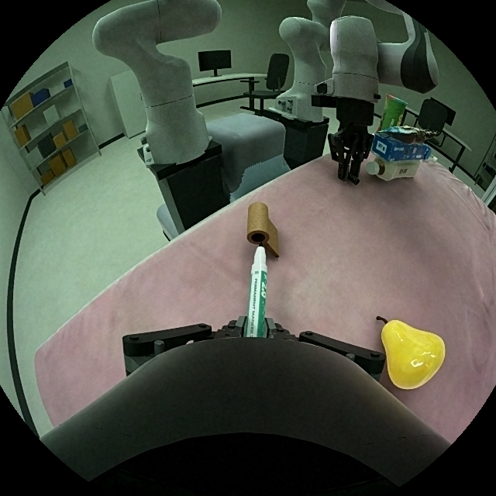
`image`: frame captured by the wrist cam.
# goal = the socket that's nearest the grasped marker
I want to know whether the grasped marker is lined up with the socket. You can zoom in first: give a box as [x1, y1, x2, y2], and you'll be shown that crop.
[230, 210, 330, 310]
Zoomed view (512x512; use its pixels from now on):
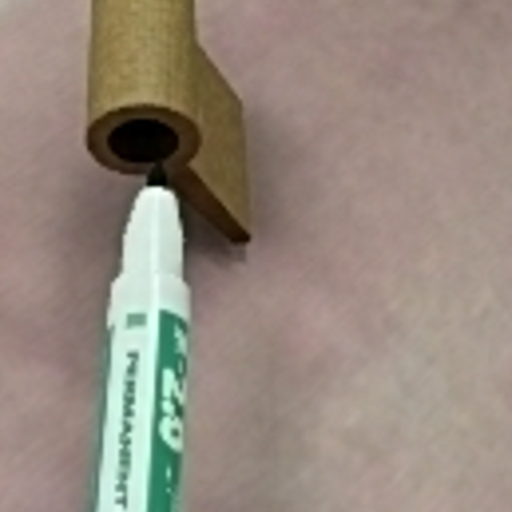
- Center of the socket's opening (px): (143, 142)
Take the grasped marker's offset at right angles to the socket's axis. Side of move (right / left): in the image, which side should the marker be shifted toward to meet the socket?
Left
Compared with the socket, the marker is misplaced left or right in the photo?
Right
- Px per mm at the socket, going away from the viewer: 2.8
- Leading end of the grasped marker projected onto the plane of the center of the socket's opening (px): (157, 126)
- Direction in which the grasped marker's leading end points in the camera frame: [0.09, -0.81, 0.58]
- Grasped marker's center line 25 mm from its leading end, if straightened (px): (159, 263)
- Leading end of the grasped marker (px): (158, 163)
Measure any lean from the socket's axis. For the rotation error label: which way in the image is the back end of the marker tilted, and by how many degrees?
Left, 3°
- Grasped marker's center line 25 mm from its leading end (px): (152, 263)
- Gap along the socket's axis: 10.4 mm
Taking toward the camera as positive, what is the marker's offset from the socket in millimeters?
5.6 mm
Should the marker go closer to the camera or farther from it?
Farther
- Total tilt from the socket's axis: 3 degrees
